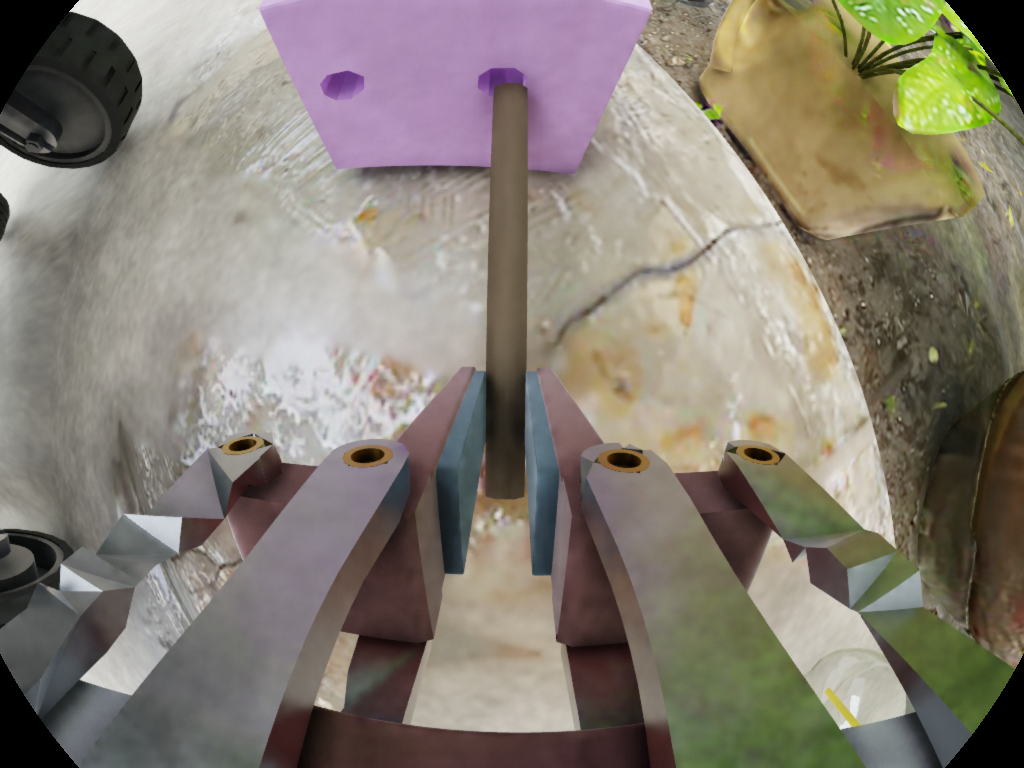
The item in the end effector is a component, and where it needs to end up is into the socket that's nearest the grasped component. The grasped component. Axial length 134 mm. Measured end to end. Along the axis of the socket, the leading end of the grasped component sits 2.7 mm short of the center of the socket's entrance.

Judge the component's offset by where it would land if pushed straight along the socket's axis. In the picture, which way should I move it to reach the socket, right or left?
left
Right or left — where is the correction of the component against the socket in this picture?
Left
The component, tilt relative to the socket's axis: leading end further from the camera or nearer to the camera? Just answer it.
nearer
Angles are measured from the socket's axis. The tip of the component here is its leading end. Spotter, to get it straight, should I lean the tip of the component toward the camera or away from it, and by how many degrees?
Away from the camera, 3.6°
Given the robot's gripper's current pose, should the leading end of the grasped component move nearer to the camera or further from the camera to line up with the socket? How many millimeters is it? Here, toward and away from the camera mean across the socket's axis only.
nearer, 1.9 mm
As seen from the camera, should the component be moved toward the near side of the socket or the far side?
near
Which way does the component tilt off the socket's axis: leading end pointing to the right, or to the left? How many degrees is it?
left, 0.4°
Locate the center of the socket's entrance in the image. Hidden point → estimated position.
(502, 82)
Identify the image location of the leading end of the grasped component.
(510, 91)
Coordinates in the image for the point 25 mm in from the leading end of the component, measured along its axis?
(509, 145)
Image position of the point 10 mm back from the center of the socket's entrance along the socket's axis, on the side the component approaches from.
(501, 101)
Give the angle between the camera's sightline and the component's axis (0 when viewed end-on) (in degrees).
47.7°
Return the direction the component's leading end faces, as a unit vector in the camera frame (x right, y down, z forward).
[0.01, -1.00, 0.01]
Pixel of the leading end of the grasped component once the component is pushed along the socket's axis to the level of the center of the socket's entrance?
(510, 86)
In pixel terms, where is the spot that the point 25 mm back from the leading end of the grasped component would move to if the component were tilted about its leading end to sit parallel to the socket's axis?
(508, 142)
